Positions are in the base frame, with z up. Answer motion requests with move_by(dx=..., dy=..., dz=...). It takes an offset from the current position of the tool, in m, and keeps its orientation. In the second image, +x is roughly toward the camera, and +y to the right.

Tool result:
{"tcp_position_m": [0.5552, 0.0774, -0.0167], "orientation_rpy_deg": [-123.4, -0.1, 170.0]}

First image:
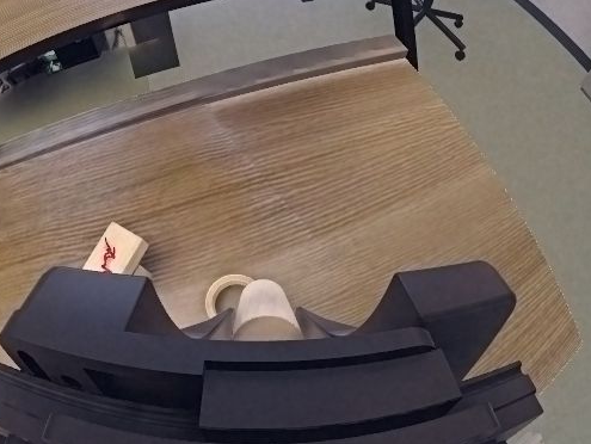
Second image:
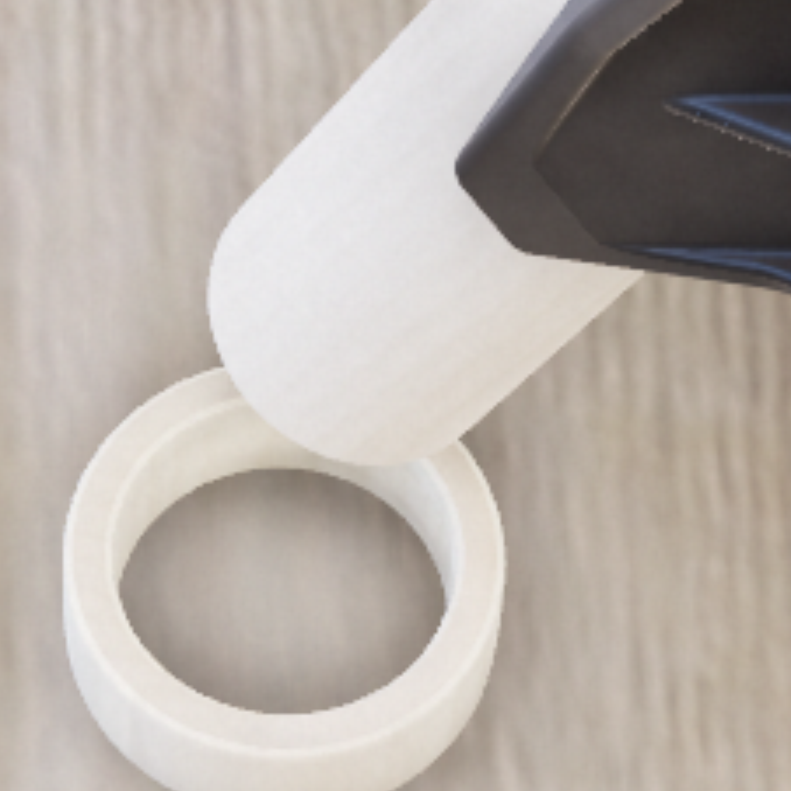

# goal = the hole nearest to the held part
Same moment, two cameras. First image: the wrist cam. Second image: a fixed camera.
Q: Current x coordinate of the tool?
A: 0.5552
